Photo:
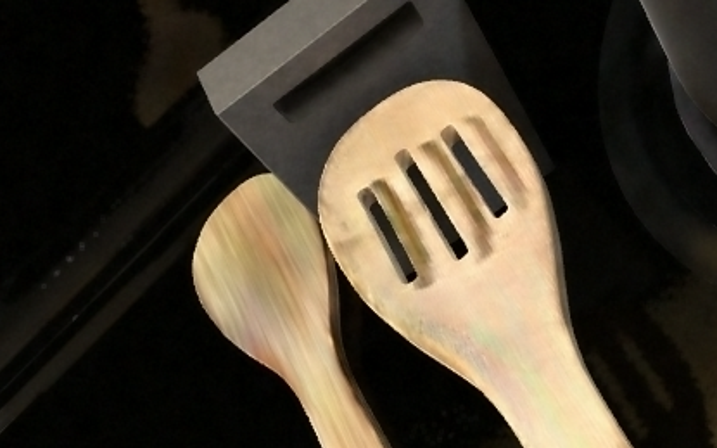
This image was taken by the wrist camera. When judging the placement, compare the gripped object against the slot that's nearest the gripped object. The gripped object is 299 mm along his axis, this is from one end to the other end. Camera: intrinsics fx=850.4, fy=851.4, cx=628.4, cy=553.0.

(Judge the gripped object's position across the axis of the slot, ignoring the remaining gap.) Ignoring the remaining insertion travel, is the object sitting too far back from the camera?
Yes.
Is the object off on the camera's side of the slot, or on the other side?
the other side
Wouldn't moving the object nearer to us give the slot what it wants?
Yes
